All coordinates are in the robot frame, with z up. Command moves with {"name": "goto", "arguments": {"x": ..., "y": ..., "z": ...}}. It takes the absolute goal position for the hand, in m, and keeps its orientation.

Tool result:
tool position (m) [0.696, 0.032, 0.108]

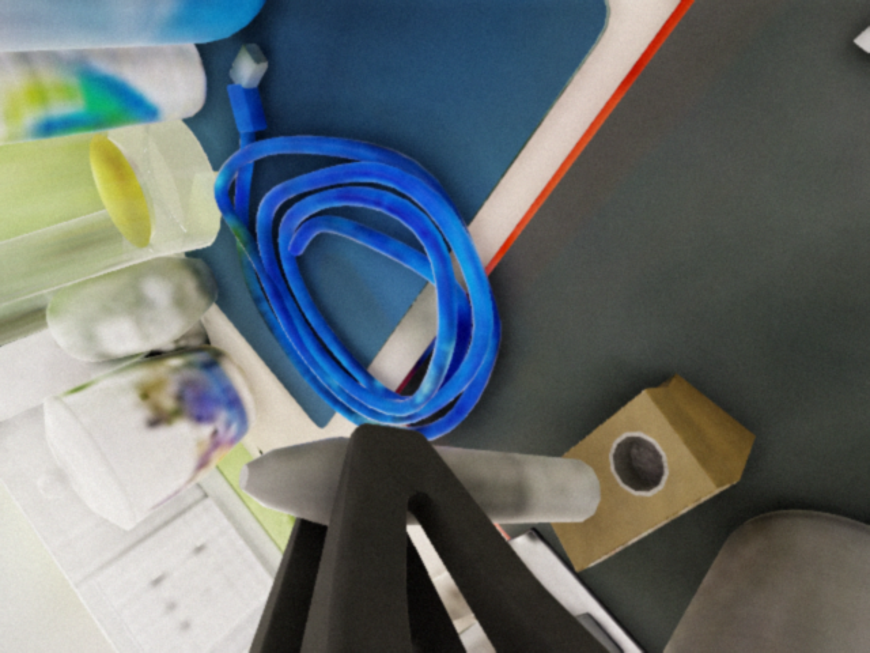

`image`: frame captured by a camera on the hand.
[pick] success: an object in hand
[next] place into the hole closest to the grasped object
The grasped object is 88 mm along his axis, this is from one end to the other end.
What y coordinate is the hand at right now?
0.032
